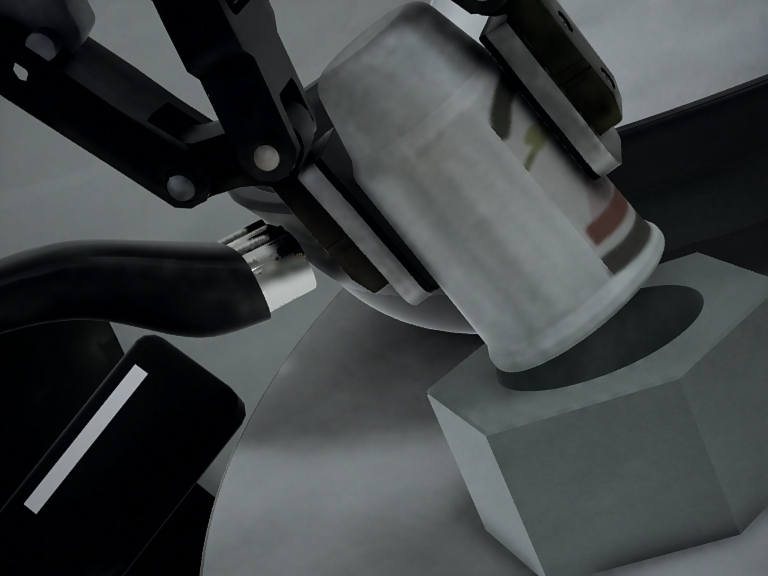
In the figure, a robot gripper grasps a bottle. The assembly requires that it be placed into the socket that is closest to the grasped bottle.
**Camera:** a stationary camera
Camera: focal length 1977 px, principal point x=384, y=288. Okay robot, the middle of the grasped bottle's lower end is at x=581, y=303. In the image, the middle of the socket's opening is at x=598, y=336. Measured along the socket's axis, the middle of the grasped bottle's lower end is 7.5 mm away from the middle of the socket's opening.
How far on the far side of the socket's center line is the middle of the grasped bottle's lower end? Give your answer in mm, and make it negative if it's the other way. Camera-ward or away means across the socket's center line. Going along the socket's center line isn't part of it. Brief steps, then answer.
Lower end at x=581, y=303, socket at x=598, y=336
Gap along the axis ≈ 7.5 mm
Pushed straight in, it lands at x=594, y=334
Its miss has a component of 3.1 px farther from the camera
Scale that way ≈ 1.57 px/mm
Offset = 3.1 / 1.57 = 2.0 mm
Answer: 2.0
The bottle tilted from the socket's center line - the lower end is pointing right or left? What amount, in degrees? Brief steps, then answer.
Lower end at x=581, y=303
50 mm back along its center line: x=430, y=118
If it were straight, that would be at x=492, y=83
The difference has a component of 71.0 px left
At about 4.99 px/mm, that's 71.0 / 4.99 = 14.2 mm
Its rear end leans asin(14.2 / 50) = 16° that way, so its lower end points right
Answer: Right, 16 deg
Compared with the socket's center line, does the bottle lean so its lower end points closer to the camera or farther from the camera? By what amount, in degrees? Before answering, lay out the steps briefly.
If it were straight, the bottle would be seen about 72° from end-on
It's seen about 73° from end-on
Its rear end leans 73 - 72 = 1° farther from the camera, so its lower end points closer to the camera
Answer: Closer, 1 deg
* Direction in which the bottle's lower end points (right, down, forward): [0.63, 0.74, 0.22]
